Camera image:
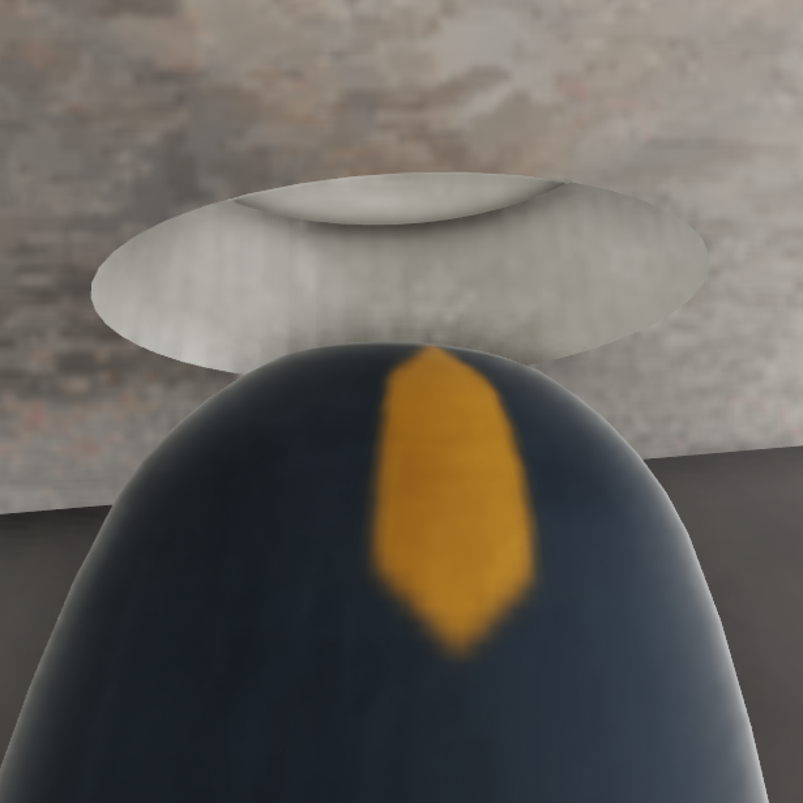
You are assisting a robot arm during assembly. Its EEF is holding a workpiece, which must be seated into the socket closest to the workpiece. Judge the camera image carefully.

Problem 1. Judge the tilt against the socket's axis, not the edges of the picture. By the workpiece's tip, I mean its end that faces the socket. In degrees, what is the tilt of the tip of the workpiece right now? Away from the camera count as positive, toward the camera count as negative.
-3°
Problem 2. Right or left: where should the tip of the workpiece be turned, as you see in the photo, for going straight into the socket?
left
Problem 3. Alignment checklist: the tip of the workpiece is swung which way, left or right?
right
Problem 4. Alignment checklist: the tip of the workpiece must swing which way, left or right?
left
